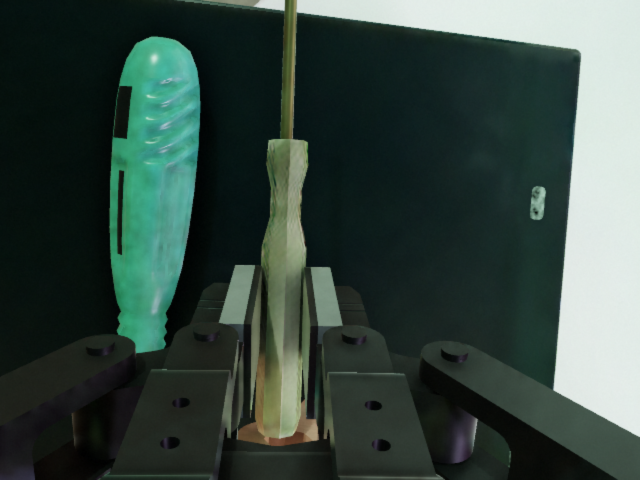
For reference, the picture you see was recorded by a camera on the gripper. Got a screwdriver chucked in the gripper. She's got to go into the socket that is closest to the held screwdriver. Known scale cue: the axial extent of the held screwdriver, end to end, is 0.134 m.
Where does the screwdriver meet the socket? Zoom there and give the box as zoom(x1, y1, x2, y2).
zoom(170, 240, 410, 480)
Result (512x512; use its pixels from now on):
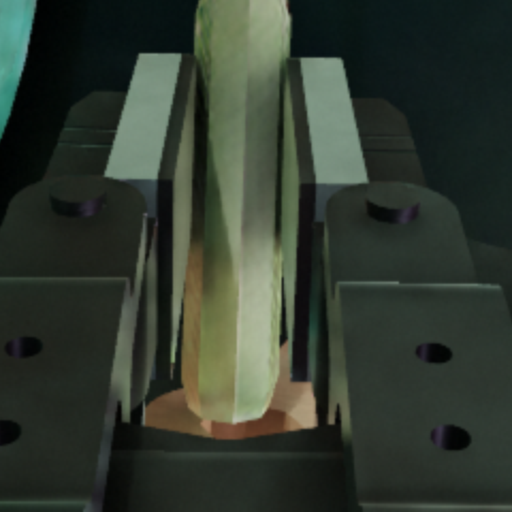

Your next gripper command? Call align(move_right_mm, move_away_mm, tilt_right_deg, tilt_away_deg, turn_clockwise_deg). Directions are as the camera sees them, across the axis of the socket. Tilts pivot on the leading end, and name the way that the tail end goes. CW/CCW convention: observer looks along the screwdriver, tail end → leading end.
align(3.2, -0.2, 4, -1, 0)
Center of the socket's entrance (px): x=253, y=426
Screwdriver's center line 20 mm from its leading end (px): x=233, y=246
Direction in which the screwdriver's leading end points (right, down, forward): [-0.03, 1.00, 0.06]
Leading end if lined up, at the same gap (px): x=255, y=410
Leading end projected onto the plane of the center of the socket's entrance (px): x=227, y=423
